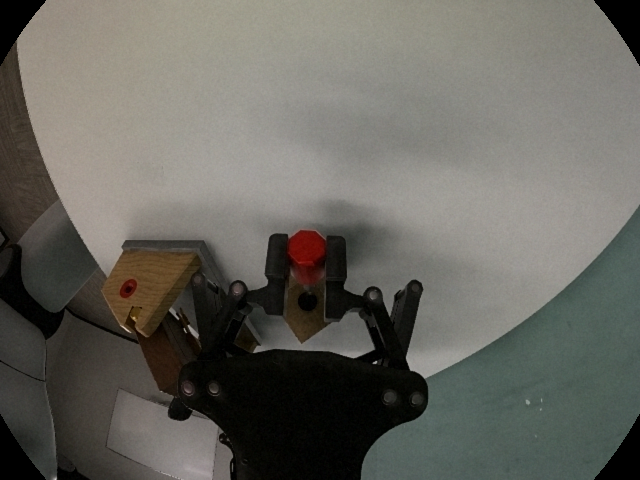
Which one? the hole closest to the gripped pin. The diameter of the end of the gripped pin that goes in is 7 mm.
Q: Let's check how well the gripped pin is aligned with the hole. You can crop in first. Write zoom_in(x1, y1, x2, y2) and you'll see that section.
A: zoom_in(250, 220, 350, 320)
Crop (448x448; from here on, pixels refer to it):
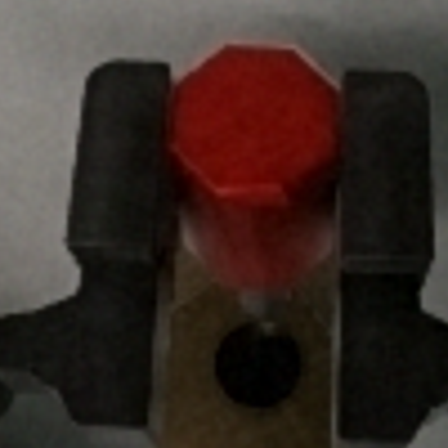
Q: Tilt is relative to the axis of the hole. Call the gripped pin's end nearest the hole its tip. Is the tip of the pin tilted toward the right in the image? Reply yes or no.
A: no
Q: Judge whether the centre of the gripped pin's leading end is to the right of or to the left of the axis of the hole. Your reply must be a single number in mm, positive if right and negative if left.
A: +1.4
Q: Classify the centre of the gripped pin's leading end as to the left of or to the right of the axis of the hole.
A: Right
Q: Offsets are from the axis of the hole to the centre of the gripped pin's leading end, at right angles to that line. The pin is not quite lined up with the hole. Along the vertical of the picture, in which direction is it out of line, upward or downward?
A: Upward
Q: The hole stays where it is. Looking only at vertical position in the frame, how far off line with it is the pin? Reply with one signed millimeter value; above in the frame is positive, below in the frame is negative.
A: +8.8 mm
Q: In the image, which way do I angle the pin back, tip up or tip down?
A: Tip up
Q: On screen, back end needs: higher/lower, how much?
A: Lower, 9°
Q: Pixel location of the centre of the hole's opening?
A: (257, 364)
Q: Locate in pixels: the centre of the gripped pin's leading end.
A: (264, 295)
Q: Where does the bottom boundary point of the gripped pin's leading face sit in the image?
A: (263, 320)
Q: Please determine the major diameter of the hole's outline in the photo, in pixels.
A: 87
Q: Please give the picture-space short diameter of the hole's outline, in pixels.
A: 86
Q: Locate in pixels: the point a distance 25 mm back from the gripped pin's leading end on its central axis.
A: (260, 231)
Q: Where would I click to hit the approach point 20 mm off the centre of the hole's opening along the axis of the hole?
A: (240, 352)
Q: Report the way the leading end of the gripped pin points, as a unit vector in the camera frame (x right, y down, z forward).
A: [-0.02, 0.46, 0.89]
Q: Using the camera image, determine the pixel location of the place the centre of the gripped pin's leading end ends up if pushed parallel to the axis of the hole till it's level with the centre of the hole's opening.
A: (268, 301)
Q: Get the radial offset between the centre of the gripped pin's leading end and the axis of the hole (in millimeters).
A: 8.9
